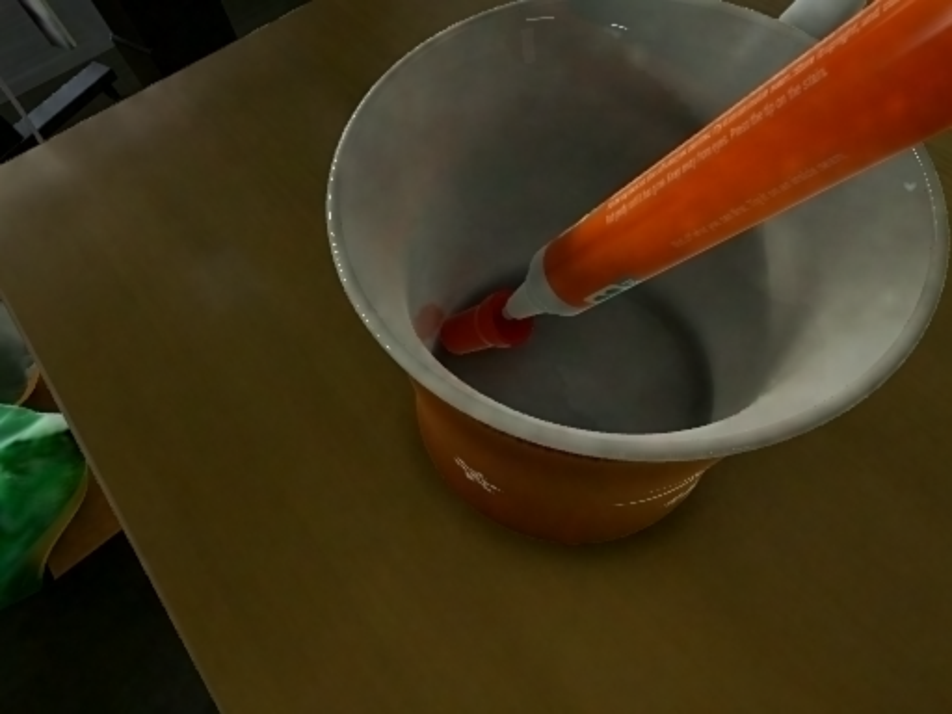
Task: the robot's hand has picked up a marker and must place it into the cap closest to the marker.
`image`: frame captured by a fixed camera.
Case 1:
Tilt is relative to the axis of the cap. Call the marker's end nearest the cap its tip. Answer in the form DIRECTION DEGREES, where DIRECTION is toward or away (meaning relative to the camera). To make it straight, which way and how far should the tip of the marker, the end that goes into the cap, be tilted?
toward 6.5
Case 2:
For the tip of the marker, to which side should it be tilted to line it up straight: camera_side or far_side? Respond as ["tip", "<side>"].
["tip", "camera_side"]
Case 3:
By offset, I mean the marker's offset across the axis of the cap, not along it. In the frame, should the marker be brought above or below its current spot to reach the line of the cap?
Below
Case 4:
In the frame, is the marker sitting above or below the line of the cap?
Above
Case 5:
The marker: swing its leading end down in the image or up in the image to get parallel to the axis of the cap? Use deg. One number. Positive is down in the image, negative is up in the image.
-7.6
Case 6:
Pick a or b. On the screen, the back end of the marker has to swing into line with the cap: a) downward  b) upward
a
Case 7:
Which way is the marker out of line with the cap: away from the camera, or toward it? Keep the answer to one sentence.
It is out of line toward the camera.
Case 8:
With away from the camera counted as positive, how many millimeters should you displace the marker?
2.0 mm
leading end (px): (506, 313)
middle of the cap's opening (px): (511, 317)
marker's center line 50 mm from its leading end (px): (641, 231)
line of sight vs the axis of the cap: 40.6°
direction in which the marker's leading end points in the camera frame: [-0.43, 0.23, 0.87]
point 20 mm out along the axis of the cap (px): (564, 300)
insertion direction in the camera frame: [-0.57, 0.13, 0.81]
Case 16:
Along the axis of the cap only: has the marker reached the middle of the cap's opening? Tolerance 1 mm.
yes
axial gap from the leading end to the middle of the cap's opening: 1.0 mm
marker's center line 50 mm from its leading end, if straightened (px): (672, 260)
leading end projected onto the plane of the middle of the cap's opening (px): (504, 314)
